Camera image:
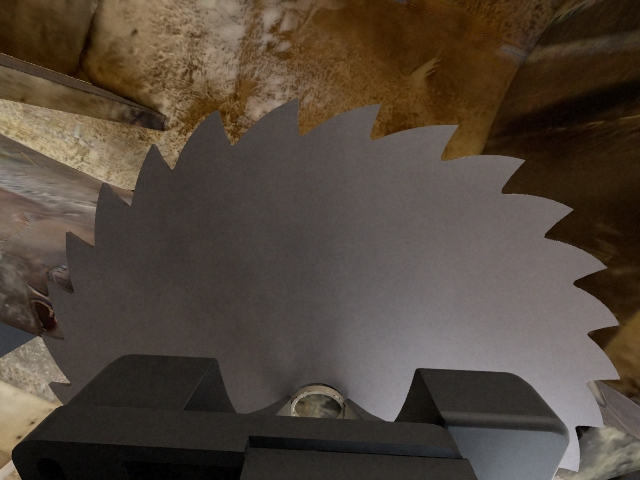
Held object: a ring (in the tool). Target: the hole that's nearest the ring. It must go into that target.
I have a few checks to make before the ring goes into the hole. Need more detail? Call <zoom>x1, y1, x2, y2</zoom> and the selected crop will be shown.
<zoom>260, 360, 360, 460</zoom>
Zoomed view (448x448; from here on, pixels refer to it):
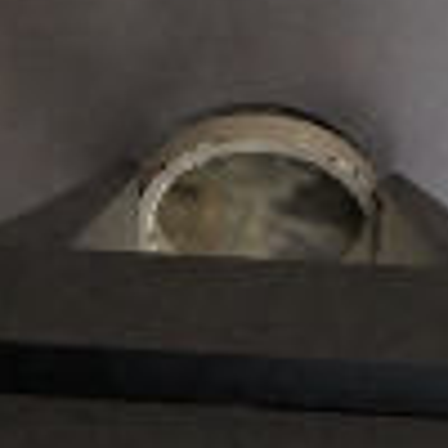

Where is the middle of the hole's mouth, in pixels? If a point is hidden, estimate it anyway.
[257, 203]

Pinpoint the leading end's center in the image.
[260, 208]

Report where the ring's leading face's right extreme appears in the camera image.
[385, 216]

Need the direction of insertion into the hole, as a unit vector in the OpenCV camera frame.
[0.04, -0.26, 0.96]

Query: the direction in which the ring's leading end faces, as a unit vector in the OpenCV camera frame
[0.04, -0.33, 0.94]

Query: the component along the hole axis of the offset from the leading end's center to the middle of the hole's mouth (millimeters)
2.3 mm

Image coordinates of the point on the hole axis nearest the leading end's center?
[257, 220]

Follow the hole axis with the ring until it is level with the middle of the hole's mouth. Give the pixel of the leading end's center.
[261, 192]

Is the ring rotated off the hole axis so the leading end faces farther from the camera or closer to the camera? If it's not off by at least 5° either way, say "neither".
neither

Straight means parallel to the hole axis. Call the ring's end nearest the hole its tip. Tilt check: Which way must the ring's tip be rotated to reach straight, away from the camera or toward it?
The tip must be rotated 4° away from the camera.

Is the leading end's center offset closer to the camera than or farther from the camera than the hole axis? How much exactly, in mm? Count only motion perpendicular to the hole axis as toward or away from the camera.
Closer, 1.8 mm

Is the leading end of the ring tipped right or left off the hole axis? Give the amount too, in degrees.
0°

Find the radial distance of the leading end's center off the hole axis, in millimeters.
1.8 mm
